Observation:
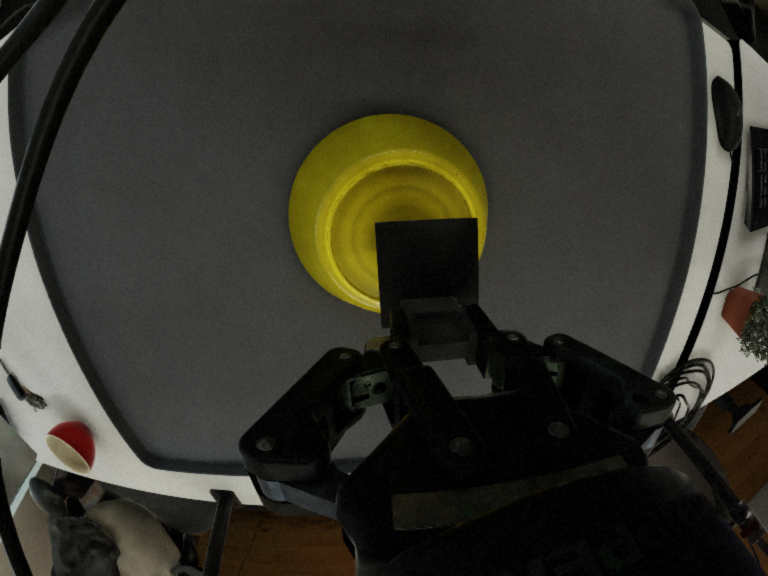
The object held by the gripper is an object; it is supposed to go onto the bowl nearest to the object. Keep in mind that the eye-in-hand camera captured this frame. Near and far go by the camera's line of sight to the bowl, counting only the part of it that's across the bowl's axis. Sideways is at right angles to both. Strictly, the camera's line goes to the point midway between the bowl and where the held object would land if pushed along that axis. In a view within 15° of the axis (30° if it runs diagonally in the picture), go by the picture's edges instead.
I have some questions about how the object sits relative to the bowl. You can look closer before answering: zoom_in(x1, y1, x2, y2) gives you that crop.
zoom_in(220, 10, 550, 340)
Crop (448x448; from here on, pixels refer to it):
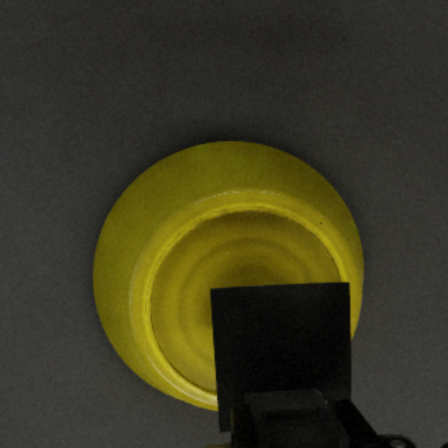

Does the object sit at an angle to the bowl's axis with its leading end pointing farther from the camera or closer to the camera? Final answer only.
Farther

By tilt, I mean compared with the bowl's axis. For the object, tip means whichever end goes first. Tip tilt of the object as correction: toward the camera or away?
As correction, the tip should be tilted 8° toward the camera.

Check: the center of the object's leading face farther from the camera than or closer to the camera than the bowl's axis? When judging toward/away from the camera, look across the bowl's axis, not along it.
Farther

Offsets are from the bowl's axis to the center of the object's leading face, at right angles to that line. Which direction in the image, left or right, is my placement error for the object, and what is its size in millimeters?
Right, 3 mm

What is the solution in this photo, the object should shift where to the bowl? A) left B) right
A
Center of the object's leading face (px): [282, 355]
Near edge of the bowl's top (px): [187, 206]
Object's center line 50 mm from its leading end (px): [306, 396]
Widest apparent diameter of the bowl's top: 232 px
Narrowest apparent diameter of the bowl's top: 220 px
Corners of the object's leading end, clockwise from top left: [209, 288], [348, 281], [345, 415], [219, 425]
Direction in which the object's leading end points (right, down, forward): [-0.03, -0.31, 0.95]
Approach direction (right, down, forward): [-0.10, -0.42, 0.90]
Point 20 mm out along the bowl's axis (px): [255, 321]
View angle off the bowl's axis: 19°
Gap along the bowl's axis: 4.3 cm
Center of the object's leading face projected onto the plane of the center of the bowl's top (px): [263, 323]
